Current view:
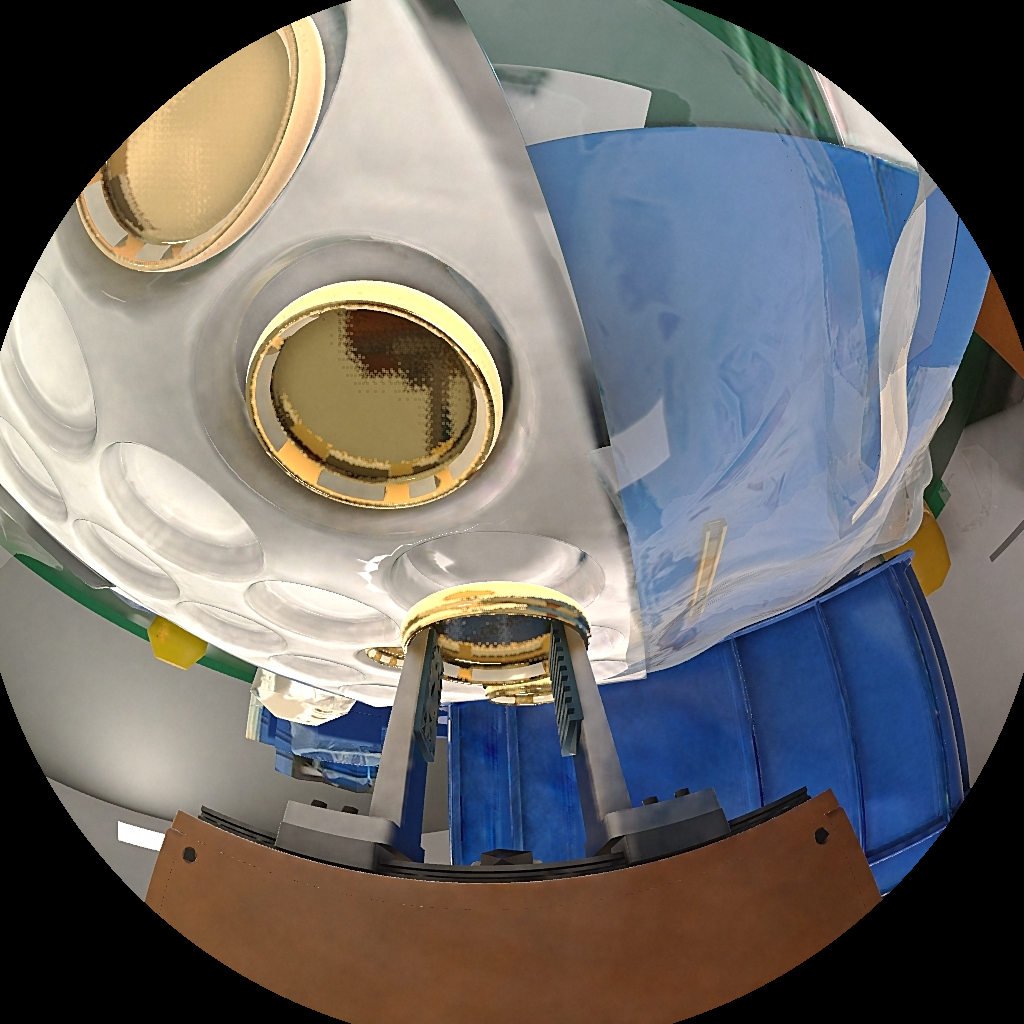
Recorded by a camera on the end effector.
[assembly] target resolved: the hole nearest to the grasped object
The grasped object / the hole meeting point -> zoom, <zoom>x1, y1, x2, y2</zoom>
<zoom>330, 350, 740, 760</zoom>
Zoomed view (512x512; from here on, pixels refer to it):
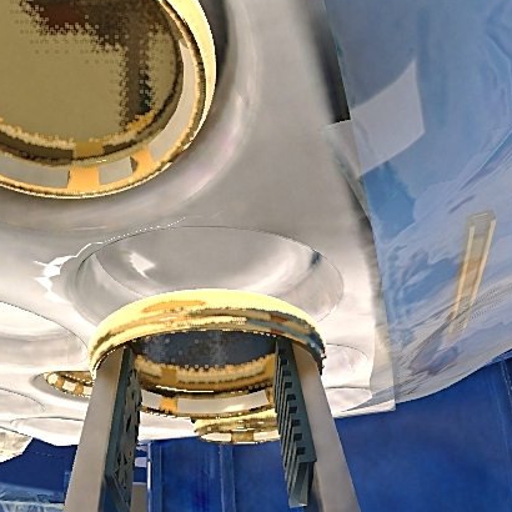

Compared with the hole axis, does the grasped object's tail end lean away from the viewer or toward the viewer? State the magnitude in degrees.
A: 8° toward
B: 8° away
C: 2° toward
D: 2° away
A

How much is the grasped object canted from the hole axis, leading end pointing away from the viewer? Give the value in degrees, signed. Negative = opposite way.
8
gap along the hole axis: 16.2 mm
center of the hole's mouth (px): (207, 305)
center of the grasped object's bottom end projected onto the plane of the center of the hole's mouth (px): (205, 299)
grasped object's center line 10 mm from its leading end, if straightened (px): (208, 382)
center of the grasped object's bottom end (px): (206, 349)

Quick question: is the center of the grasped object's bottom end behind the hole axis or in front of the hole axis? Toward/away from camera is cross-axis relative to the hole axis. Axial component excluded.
in front

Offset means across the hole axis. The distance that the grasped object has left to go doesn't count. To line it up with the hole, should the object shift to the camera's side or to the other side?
the other side
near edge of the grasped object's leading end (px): (204, 285)
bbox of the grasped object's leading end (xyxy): [93, 285, 319, 391]
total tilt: 8°
